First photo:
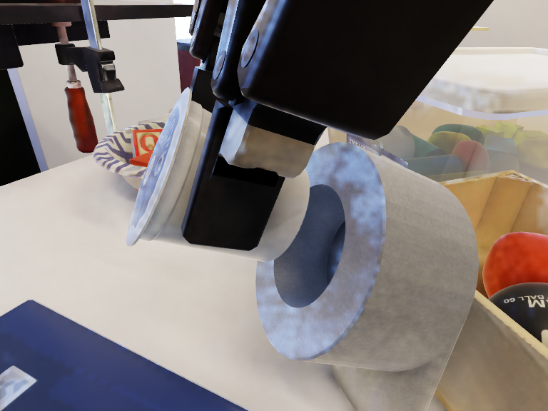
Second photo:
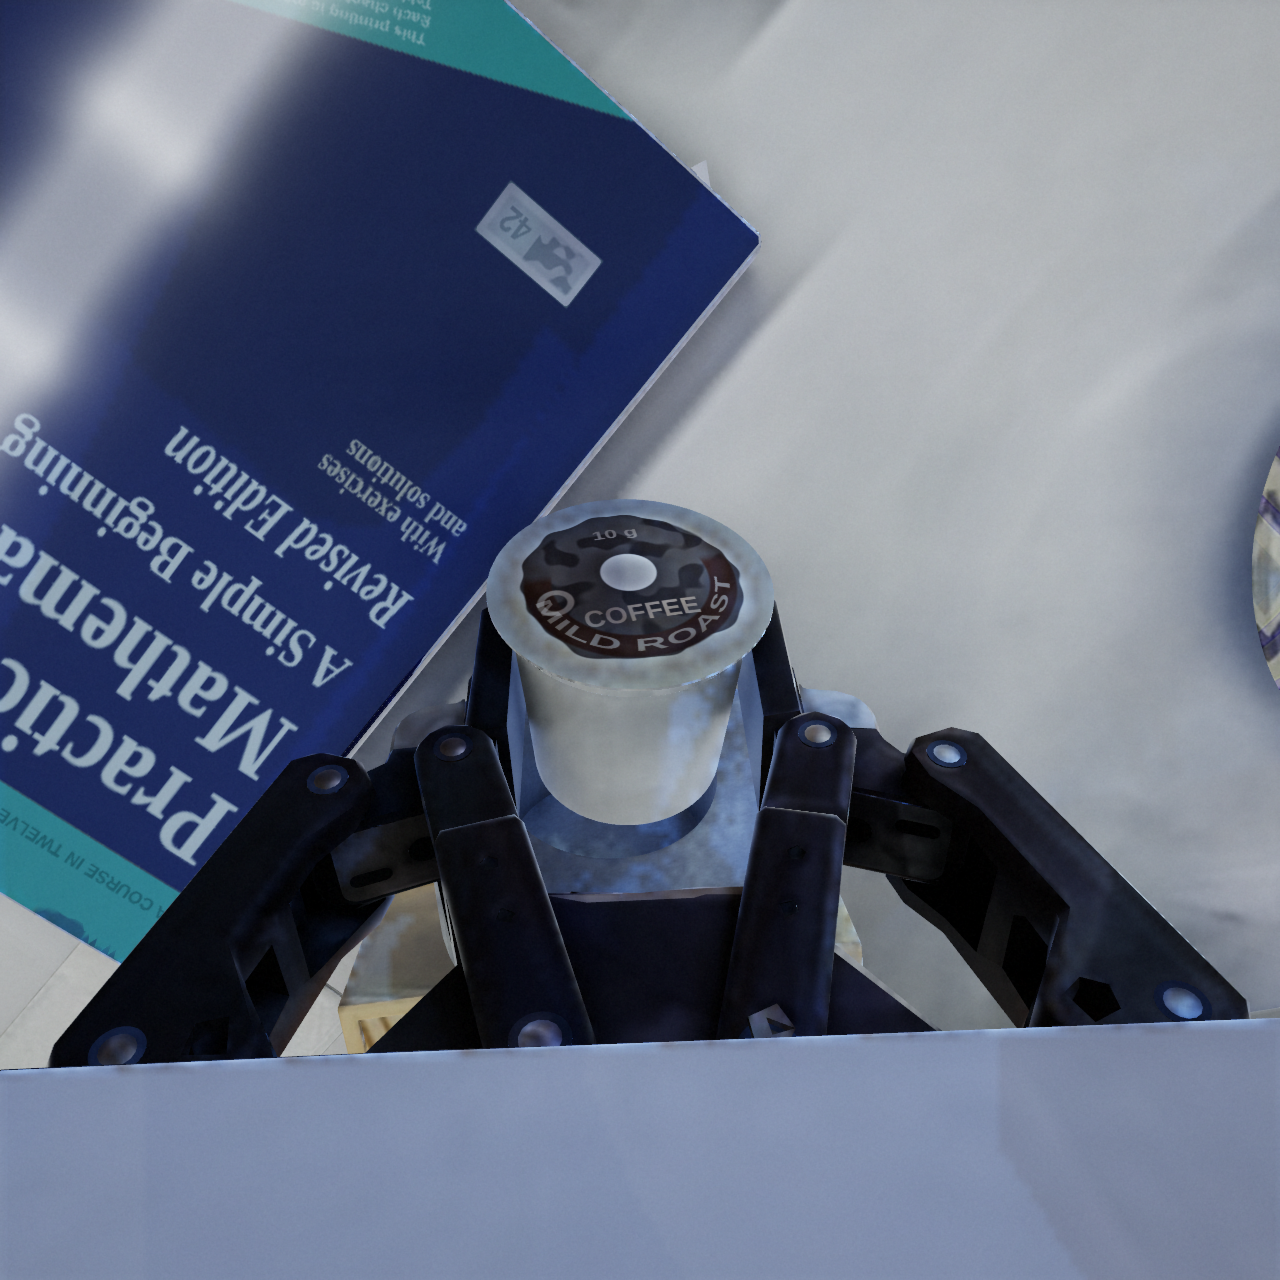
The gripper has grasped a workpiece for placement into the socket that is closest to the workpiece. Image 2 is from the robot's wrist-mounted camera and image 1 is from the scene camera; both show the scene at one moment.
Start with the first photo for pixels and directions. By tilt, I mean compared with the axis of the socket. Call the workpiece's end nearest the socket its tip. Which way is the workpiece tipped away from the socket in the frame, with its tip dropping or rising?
dropping
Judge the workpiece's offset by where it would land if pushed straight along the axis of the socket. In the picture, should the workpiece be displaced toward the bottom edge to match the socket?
Yes
